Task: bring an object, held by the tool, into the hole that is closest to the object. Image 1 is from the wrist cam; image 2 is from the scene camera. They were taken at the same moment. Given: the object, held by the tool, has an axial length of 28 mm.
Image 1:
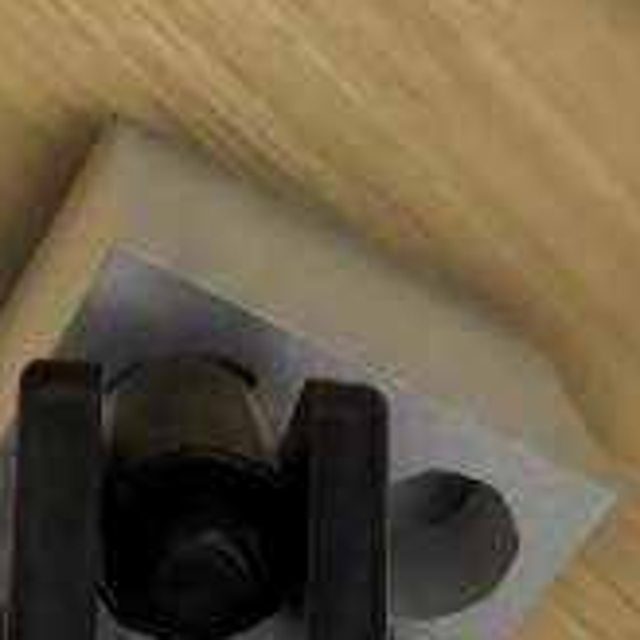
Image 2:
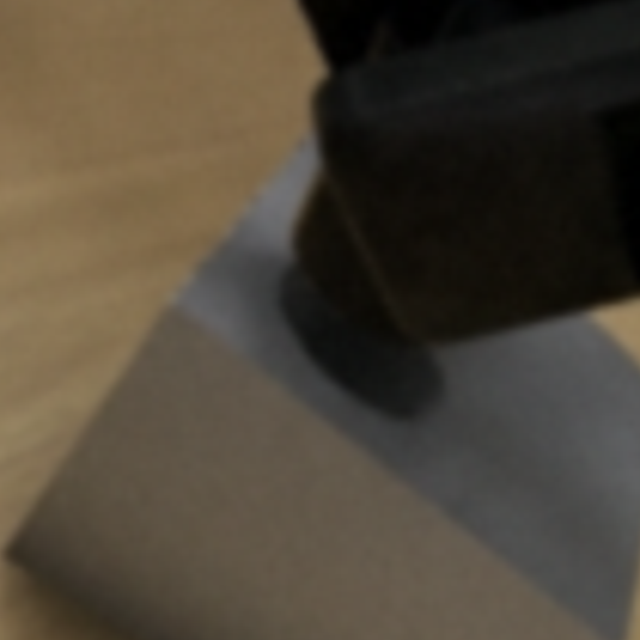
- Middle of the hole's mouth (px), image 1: [185, 433]
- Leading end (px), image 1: [180, 436]
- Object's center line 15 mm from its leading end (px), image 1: [189, 508]
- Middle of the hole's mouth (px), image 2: [367, 343]
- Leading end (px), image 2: [372, 283]
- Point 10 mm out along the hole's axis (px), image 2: [420, 277]
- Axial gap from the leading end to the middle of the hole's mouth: 7.3 mm
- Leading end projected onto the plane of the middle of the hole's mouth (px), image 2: [333, 333]
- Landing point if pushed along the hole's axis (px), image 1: [177, 399]

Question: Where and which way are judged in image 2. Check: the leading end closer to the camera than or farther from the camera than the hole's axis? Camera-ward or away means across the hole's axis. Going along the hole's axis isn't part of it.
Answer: Closer

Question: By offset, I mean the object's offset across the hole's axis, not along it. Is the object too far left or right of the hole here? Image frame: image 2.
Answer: left

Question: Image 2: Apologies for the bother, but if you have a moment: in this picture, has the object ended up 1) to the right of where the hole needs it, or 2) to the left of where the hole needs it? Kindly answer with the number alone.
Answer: 2

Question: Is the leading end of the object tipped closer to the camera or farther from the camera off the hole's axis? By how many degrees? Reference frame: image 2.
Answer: 2.6 degrees farther

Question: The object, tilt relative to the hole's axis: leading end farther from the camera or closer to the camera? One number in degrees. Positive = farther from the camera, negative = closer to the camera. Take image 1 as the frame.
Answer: 5.9

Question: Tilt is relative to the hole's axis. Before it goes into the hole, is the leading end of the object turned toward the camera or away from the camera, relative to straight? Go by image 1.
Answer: away

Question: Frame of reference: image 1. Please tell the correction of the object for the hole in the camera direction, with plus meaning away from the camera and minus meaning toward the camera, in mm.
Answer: +4.0 mm

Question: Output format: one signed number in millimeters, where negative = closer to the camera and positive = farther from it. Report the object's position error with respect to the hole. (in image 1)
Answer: -4.0
